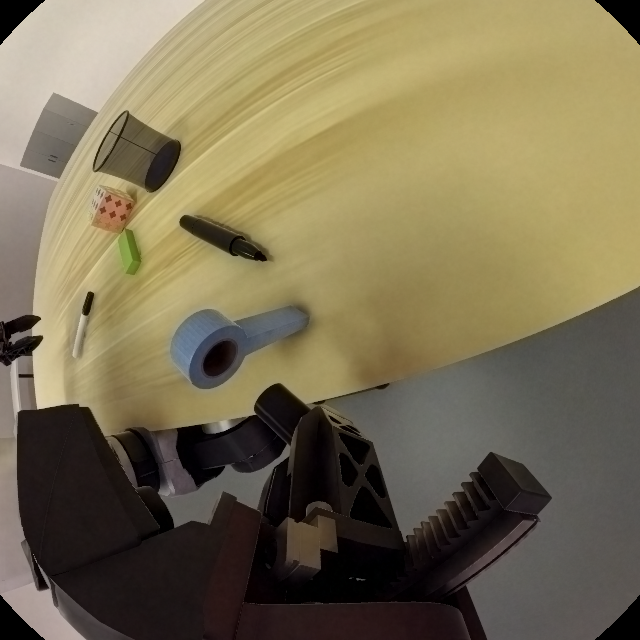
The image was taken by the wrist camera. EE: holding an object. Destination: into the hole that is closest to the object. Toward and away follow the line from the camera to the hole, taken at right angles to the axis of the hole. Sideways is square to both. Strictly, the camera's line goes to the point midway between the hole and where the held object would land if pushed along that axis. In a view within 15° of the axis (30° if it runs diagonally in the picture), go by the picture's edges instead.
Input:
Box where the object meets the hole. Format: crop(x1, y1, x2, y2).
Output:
crop(130, 310, 300, 480)
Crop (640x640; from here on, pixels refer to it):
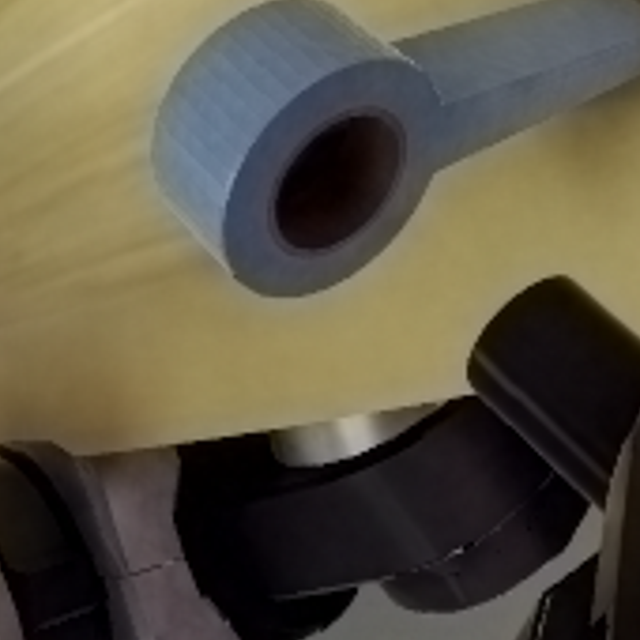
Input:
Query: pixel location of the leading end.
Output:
(521, 332)
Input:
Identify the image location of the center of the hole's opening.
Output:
(339, 184)
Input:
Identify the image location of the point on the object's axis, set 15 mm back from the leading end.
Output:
(609, 412)
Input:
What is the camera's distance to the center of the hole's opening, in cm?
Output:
15.0 cm
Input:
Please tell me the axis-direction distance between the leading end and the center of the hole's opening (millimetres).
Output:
34 mm
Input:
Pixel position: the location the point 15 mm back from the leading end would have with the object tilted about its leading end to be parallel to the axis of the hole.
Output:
(614, 405)
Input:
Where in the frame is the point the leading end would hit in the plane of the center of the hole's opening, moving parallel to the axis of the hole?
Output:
(347, 186)
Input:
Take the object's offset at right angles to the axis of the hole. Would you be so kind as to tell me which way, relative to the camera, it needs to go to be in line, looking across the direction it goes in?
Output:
Toward the camera
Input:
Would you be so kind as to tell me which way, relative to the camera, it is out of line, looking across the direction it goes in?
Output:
Away from the camera
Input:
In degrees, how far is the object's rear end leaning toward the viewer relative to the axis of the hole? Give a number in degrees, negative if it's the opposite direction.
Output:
0
